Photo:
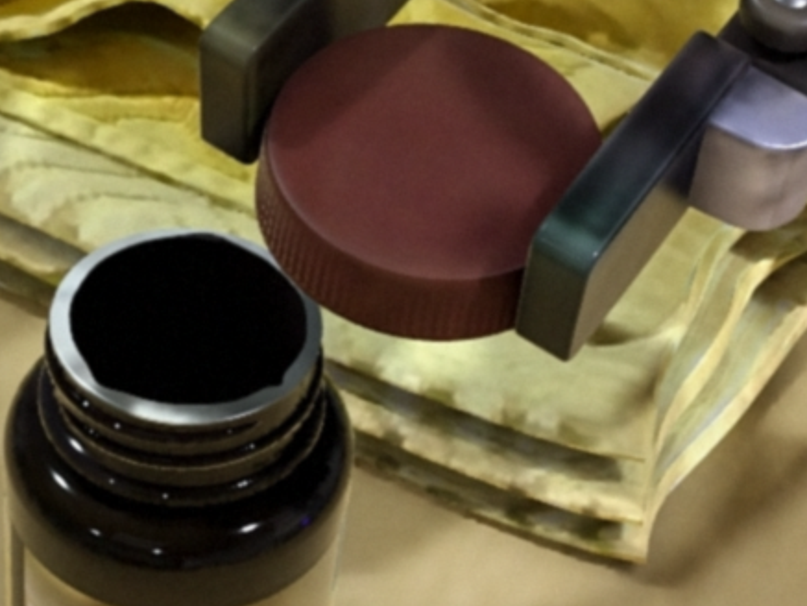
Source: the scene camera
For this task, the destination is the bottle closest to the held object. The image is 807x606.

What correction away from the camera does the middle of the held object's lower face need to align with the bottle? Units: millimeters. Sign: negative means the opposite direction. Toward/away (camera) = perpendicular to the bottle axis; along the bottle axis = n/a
1.4
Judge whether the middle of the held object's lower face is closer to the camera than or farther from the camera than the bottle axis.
closer
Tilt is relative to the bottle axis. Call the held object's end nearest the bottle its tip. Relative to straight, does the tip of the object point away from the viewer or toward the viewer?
away
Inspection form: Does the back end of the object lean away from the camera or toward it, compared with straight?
The back end leans 8° toward the camera.
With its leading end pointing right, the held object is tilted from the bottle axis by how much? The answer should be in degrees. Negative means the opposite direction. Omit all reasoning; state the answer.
0
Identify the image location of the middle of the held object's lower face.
(427, 203)
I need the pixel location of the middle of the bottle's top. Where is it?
(187, 319)
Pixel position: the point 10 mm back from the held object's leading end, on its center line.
(436, 148)
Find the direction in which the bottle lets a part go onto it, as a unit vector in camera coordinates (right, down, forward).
[-0.10, 0.72, 0.68]
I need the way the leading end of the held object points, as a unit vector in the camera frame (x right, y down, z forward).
[-0.09, 0.62, 0.78]
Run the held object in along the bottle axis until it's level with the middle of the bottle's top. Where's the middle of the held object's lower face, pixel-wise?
(404, 350)
